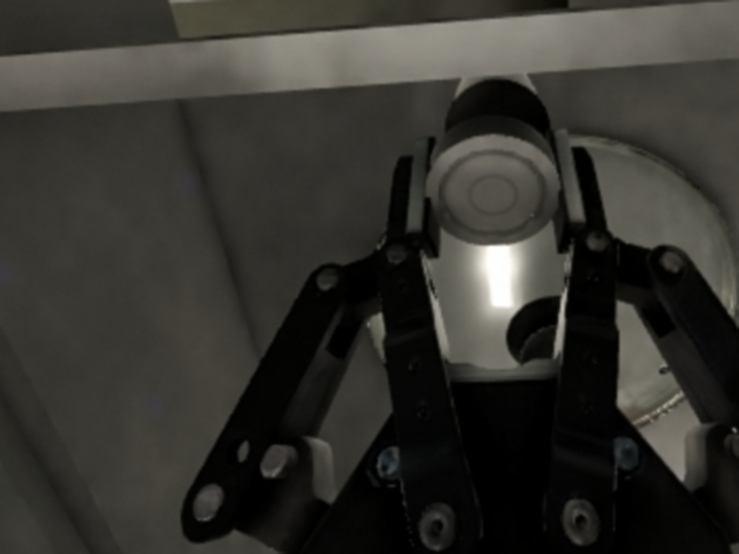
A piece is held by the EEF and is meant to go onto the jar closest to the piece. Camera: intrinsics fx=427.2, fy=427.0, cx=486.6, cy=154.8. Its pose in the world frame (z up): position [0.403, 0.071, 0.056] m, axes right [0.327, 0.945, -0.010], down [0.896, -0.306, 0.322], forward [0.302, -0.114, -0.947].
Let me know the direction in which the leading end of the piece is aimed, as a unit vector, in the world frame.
[-0.20, 0.06, -0.98]

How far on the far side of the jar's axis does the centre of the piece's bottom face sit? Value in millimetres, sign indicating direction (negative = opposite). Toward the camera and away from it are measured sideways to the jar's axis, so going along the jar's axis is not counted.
6

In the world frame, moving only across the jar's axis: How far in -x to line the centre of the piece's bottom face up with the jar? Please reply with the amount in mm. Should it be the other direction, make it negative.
5

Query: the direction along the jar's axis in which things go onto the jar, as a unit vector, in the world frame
[0.00, 0.00, -1.00]
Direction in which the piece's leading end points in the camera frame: [0.00, -0.51, 0.86]
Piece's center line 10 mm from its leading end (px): [492, 190]
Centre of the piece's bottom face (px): [492, 172]

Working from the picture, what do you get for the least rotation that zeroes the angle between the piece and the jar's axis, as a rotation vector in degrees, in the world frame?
[-3, -12, 0]

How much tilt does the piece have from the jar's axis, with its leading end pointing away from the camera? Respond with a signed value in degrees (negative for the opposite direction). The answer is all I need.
-12

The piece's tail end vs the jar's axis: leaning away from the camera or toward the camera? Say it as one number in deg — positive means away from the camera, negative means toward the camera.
12
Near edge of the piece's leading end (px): [490, 115]
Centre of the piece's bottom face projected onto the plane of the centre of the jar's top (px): [492, 146]
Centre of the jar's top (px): [497, 132]
